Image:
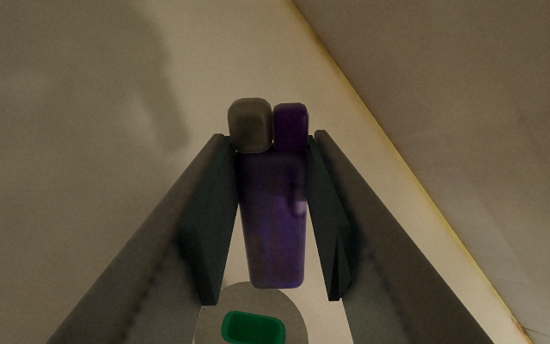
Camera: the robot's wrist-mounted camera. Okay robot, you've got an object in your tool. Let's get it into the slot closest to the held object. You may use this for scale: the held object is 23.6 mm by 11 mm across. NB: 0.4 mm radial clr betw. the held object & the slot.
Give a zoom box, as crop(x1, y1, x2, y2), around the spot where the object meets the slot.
crop(150, 64, 430, 344)
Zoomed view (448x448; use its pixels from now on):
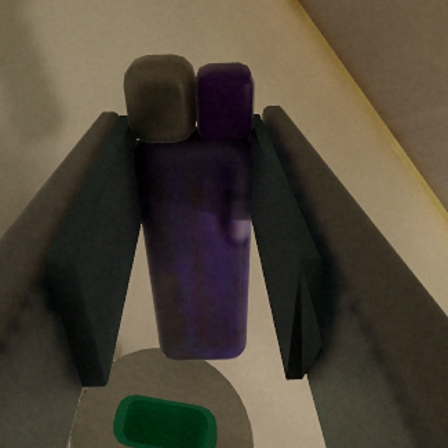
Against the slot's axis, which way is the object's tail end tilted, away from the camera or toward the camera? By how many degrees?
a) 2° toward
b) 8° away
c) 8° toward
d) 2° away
c
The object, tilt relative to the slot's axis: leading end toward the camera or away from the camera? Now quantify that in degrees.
away, 8°
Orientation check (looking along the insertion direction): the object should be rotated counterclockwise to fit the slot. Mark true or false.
False
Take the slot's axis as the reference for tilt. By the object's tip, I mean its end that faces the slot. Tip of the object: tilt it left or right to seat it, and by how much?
Left by 13°
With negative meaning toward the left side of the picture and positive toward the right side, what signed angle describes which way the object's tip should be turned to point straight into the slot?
-13°
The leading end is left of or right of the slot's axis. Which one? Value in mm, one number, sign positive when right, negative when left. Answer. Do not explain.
+3.4
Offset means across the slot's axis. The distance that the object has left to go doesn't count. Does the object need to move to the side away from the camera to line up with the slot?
No
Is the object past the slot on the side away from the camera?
Yes
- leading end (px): (203, 348)
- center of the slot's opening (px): (166, 424)
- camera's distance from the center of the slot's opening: 12.9 cm
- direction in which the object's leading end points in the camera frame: [0.04, 0.86, 0.51]
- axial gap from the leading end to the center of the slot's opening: 23.1 mm
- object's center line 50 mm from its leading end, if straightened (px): (252, 195)
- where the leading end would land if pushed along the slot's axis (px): (186, 400)
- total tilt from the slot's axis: 15°
